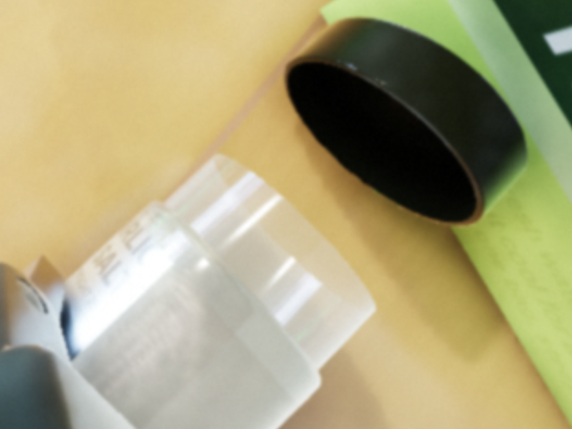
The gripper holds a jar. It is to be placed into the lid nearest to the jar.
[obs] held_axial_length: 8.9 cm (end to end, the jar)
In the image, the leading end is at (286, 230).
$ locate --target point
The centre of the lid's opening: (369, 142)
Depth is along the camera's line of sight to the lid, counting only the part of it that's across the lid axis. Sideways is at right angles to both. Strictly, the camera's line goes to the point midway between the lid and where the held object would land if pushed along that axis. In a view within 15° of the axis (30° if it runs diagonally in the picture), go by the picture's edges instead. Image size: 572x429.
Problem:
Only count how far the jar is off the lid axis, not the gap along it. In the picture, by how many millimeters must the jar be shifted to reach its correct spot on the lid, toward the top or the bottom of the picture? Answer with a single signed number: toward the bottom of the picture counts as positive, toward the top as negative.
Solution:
-0.7 mm
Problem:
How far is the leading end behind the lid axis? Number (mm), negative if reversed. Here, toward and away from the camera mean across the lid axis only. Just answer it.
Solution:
-1.0
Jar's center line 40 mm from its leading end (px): (132, 381)
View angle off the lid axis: 68°
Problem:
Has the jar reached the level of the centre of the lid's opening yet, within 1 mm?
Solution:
No
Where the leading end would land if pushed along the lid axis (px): (374, 143)
